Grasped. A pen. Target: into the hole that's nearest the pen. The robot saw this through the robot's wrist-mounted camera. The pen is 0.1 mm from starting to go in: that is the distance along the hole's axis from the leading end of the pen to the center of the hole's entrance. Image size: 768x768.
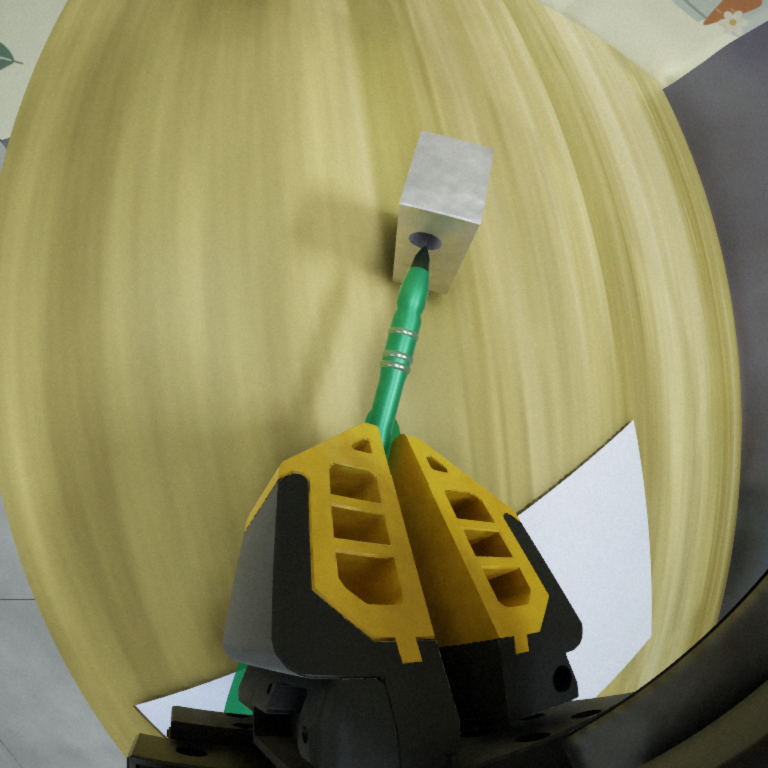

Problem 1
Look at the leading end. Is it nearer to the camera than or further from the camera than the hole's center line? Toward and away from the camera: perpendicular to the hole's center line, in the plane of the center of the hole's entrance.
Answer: Further
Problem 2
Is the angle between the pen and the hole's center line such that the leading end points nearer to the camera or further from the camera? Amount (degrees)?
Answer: 0.5 deg further
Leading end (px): (424, 247)
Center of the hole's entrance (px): (425, 241)
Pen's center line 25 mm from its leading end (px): (407, 319)
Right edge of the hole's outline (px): (441, 245)
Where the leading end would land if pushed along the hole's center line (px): (424, 247)
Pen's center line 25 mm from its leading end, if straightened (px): (406, 319)
